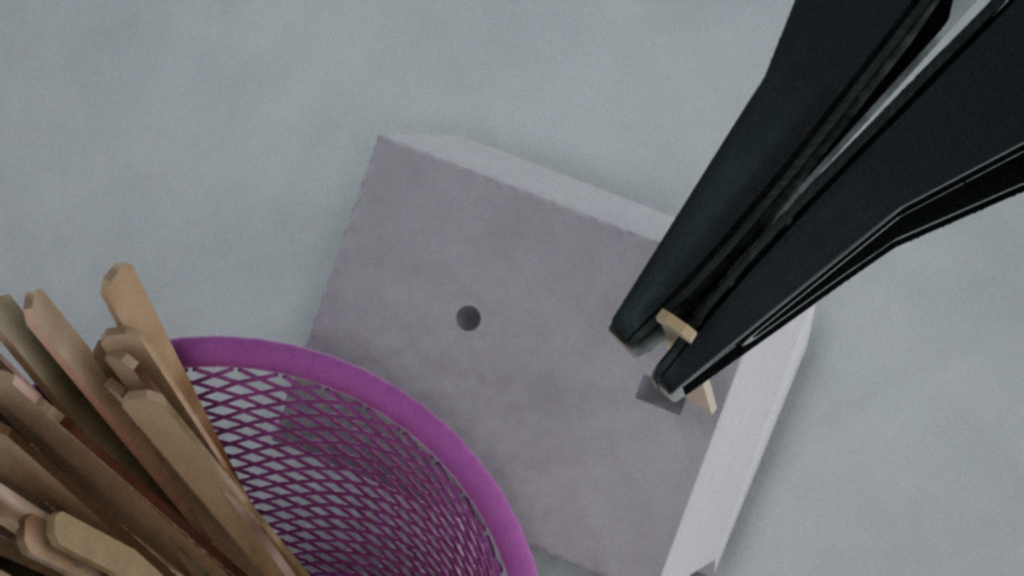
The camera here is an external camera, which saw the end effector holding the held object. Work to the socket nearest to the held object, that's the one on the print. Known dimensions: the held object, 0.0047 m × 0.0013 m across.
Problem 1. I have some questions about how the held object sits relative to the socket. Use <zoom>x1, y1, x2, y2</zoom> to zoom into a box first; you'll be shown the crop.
<zoom>560, 270, 830, 540</zoom>
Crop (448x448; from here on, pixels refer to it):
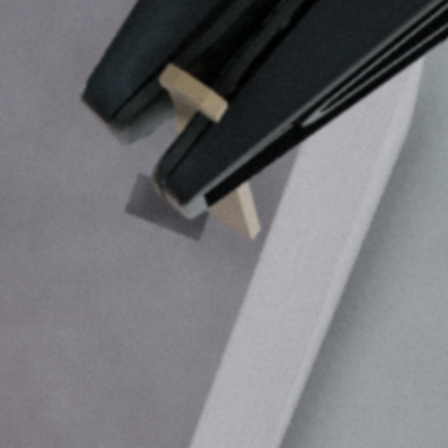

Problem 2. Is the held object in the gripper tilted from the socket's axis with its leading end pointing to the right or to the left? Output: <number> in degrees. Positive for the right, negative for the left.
-9.3

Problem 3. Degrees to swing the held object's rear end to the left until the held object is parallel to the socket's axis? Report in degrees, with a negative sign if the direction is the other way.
9.3

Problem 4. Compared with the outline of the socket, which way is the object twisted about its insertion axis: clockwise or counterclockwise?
It's twisted clockwise.

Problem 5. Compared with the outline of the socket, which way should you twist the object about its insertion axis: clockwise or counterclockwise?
Twist it counterclockwise.

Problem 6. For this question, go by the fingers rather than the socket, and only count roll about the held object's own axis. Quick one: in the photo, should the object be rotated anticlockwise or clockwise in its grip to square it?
It should be rotated clockwise in its grip.

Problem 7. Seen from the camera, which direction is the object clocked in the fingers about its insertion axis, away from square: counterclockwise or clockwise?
counterclockwise

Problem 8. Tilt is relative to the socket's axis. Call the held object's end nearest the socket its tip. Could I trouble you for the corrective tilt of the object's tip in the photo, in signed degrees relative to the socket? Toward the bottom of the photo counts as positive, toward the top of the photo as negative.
-9.0°

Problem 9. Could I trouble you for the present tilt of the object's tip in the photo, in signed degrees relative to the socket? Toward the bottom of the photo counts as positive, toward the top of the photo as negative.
+9.0°

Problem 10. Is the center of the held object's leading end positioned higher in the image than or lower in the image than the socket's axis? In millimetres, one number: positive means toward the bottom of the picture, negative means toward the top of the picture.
1

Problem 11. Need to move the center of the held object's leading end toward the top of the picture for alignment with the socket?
yes

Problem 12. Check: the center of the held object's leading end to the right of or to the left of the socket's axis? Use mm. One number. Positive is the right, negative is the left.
7

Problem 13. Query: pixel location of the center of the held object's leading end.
(234, 220)

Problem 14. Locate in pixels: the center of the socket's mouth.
(168, 206)

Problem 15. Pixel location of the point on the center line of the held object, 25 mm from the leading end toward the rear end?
(226, 195)

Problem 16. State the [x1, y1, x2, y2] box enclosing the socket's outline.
[124, 172, 213, 241]

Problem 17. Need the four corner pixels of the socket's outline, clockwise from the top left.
(138, 172), (213, 201), (199, 241), (124, 211)

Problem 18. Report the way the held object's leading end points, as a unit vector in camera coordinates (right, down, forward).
[0.08, 0.12, 0.99]

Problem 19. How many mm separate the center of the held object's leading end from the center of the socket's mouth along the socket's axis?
Hard to tell when looking along the axis: roughly 0 to 20 mm. A look from the side would settle it.

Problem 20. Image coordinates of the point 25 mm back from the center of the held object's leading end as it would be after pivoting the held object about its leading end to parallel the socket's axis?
(176, 242)

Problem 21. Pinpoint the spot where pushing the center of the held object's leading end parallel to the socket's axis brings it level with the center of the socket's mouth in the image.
(246, 216)
